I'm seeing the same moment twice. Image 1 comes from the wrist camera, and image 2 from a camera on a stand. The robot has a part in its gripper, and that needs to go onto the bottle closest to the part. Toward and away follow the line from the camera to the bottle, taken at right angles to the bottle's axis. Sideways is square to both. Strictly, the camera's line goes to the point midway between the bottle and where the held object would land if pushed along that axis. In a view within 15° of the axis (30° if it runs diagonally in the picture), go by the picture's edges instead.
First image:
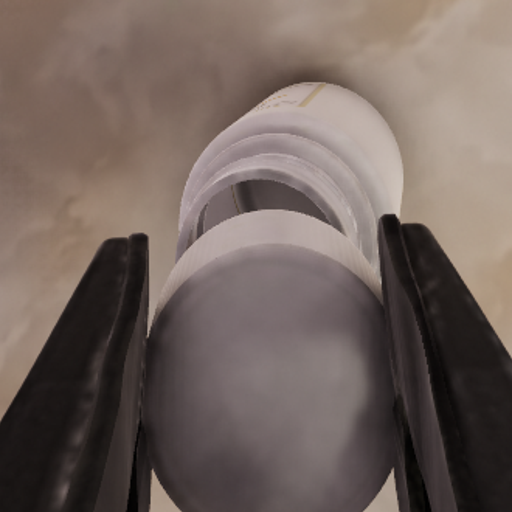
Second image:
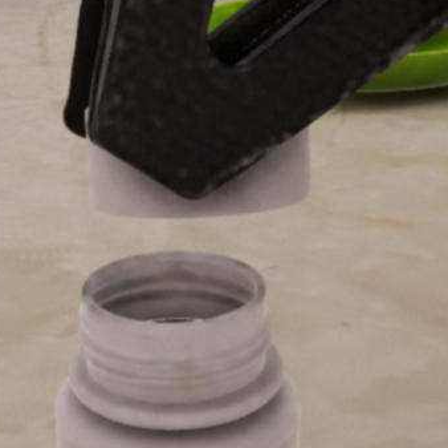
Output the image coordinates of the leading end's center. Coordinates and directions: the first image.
(272, 339)

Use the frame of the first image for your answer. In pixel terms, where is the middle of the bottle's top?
(262, 268)

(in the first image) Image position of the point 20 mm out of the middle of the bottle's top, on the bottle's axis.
(225, 331)

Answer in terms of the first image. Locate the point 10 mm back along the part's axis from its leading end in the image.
(273, 381)

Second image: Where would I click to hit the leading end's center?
(199, 199)

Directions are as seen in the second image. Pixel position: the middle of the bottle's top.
(173, 285)

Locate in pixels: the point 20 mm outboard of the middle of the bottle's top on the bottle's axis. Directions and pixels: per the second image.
(168, 137)

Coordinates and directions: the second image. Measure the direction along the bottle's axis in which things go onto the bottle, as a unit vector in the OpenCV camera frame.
[0.06, 0.89, 0.45]

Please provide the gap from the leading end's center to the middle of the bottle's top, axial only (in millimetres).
10.3 mm

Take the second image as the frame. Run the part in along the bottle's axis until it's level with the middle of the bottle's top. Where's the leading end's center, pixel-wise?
(200, 272)

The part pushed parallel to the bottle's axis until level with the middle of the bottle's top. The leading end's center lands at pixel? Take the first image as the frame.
(287, 305)

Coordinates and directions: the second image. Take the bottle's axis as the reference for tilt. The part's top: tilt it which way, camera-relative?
Toward the camera.

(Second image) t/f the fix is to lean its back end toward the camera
true

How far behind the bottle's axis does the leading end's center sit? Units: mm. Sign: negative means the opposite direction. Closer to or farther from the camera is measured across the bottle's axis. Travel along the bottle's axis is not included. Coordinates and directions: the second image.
4.0

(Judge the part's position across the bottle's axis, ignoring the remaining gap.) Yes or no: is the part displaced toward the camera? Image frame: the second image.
No

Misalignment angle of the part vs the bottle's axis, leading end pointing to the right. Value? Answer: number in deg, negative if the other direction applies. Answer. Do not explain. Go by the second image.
1.3

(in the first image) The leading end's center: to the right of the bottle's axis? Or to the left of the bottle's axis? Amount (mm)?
right, 5.0 mm
